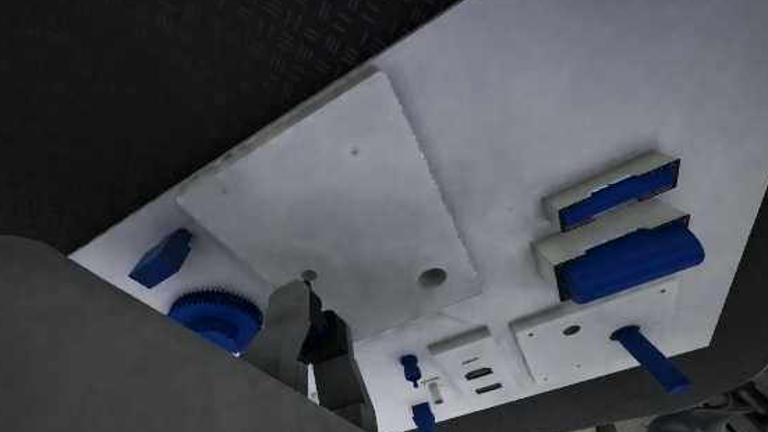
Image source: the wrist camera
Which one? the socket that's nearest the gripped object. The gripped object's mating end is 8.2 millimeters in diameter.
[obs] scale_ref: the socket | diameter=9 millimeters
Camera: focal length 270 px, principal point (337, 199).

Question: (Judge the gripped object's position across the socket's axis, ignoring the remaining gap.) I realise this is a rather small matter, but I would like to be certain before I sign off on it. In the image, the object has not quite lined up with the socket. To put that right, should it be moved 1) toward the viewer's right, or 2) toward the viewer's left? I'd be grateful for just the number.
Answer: 1

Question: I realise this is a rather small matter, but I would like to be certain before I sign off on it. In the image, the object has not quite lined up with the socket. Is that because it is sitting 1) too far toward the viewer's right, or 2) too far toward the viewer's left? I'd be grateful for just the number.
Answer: 2

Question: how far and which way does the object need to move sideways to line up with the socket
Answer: 3 mm right

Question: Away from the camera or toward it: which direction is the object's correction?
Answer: Away from the camera.
